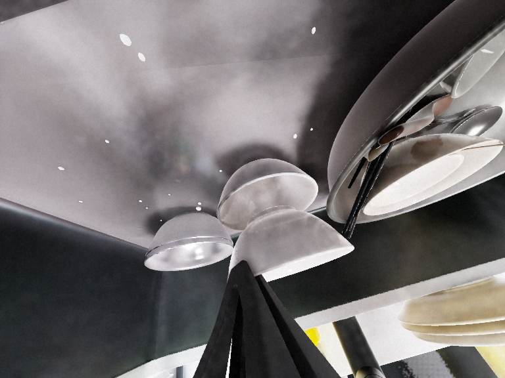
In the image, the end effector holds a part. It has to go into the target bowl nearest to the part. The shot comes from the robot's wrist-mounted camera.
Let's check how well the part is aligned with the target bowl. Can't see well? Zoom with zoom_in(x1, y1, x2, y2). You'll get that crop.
zoom_in(200, 110, 400, 310)
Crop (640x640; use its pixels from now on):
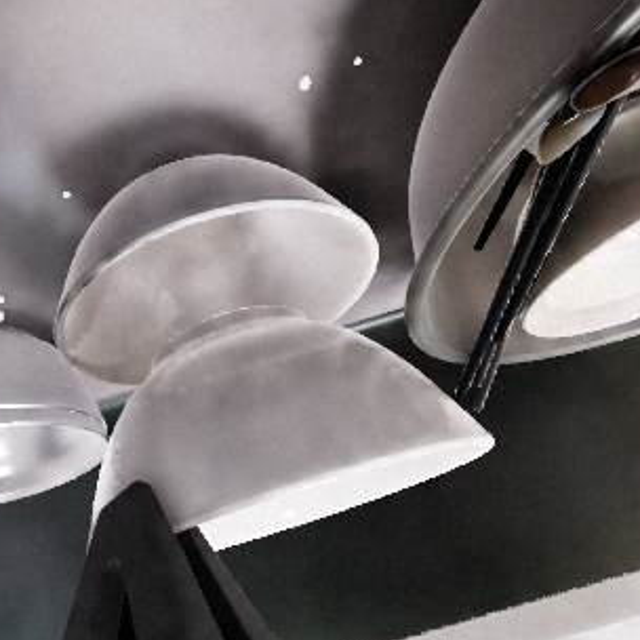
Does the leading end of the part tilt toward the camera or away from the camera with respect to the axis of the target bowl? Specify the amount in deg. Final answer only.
Toward, 2.3°
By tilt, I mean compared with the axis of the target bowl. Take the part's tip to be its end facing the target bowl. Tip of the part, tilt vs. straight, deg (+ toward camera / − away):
2.3°
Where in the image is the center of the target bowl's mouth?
[220, 314]
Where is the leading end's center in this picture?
[228, 345]
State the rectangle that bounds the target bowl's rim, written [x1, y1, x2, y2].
[62, 210, 371, 383]
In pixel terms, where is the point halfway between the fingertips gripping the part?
[136, 499]
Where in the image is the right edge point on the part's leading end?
[304, 318]
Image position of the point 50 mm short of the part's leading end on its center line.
[284, 503]
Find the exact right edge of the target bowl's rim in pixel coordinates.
[371, 265]
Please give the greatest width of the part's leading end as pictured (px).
162 px
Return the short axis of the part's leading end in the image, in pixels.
60 px
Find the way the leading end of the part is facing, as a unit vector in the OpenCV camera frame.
[-0.26, -0.80, 0.54]
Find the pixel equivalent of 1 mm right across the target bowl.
2.9
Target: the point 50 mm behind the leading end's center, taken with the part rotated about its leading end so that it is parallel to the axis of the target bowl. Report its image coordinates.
[280, 503]
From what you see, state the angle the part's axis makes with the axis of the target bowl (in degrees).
2.5°
